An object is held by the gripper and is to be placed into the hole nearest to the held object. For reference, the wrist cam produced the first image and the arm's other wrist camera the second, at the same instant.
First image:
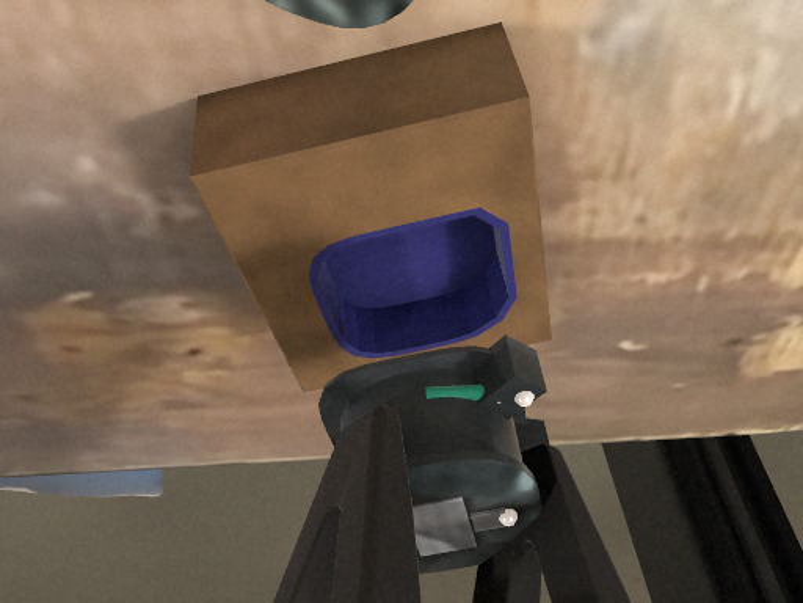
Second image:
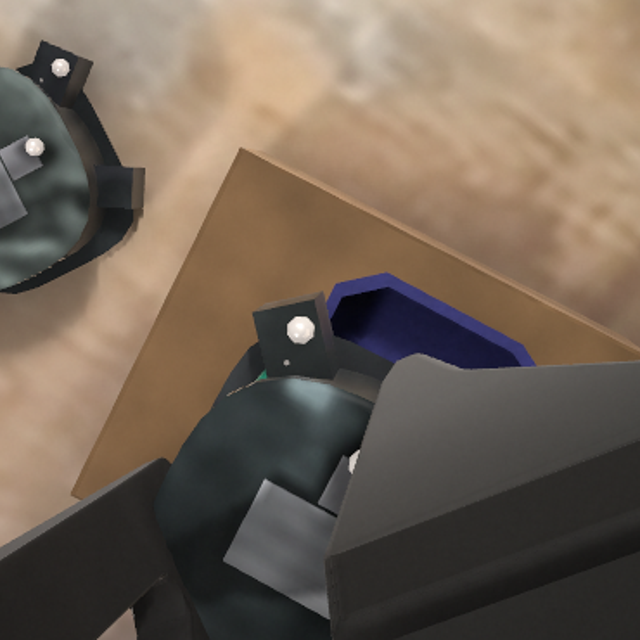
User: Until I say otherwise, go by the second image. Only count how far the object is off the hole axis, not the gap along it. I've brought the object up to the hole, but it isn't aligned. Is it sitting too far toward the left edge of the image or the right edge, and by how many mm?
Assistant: The left edge, 7.2 mm
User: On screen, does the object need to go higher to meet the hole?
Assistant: No
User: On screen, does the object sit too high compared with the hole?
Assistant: Yes
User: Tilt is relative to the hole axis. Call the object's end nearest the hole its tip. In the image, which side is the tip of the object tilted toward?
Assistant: Right
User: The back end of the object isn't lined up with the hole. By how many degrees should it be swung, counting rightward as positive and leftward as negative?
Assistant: +3°
